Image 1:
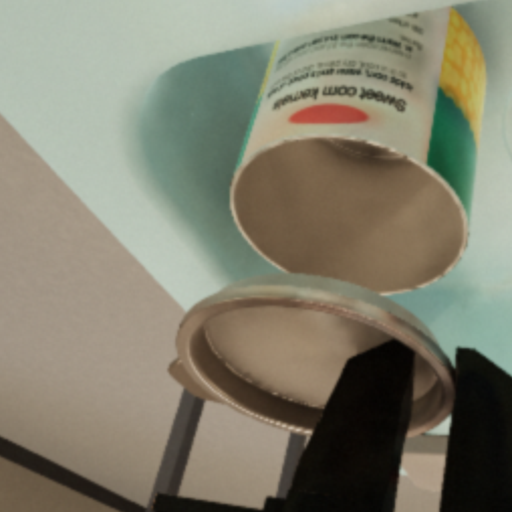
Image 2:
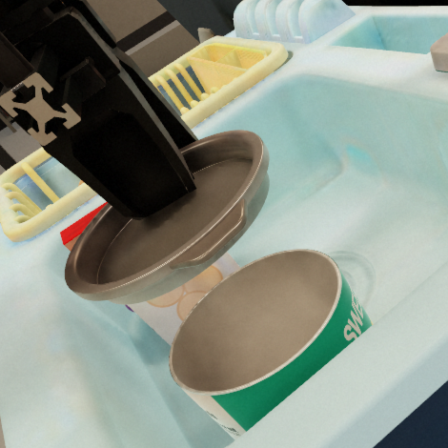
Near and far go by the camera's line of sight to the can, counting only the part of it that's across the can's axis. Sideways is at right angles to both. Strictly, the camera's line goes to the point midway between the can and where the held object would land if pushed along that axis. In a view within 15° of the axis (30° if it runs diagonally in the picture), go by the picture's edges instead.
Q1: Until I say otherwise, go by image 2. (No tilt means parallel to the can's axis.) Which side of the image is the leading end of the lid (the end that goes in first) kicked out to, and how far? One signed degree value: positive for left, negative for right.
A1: -3.4°
